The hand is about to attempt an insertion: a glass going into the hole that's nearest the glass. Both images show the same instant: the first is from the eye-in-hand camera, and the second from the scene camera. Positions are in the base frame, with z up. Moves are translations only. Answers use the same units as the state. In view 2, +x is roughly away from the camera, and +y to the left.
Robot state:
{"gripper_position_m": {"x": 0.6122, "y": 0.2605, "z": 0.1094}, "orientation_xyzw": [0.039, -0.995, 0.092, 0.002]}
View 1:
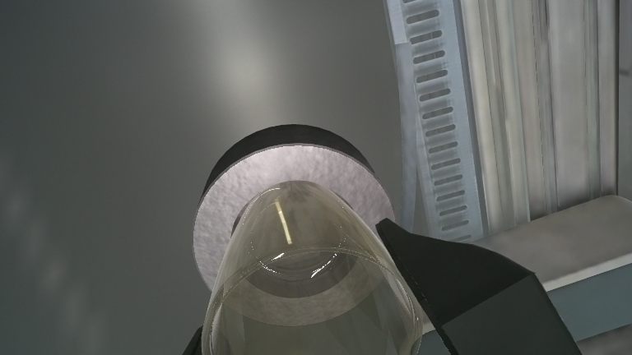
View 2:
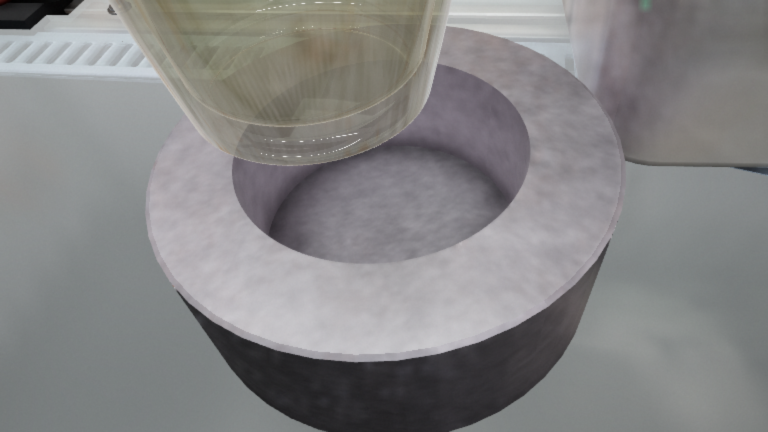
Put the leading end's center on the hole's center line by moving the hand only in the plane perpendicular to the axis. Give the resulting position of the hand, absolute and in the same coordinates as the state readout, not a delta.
{"x": 0.6064, "y": 0.2469, "z": 0.1094}
